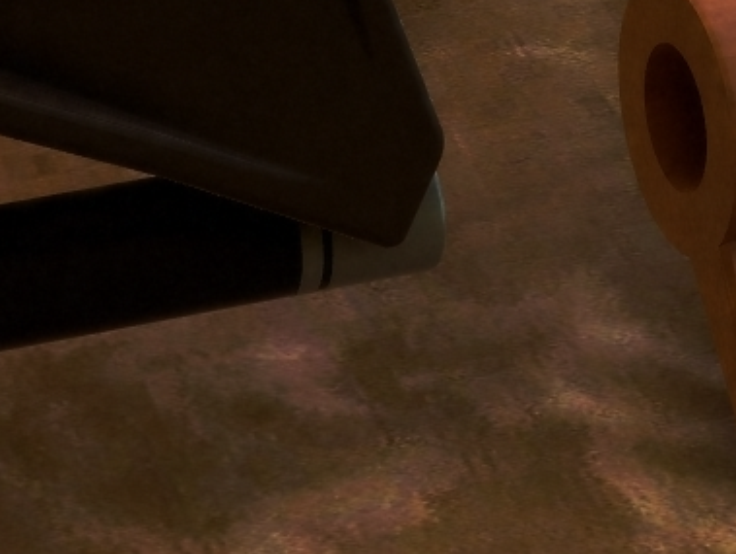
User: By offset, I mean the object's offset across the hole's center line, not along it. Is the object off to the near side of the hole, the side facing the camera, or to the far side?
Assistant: far
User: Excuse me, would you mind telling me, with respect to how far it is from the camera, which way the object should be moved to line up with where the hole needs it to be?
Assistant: Nearer the camera
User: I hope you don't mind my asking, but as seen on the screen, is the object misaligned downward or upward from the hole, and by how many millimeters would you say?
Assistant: Downward, 3.6 mm
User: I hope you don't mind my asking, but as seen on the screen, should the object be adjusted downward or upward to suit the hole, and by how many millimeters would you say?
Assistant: Upward, 3.6 mm
